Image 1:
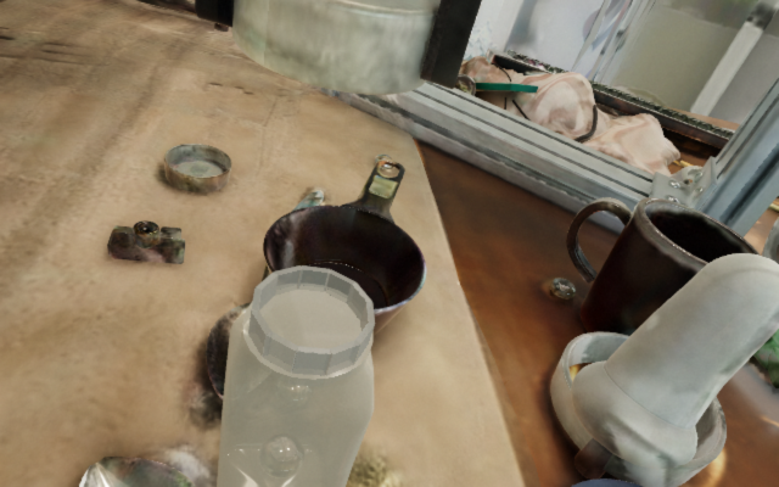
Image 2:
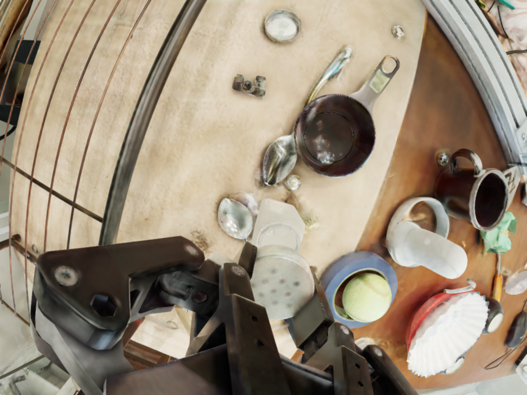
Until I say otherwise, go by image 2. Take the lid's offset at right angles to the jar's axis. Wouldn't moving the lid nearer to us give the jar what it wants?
No
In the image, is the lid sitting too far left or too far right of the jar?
Left
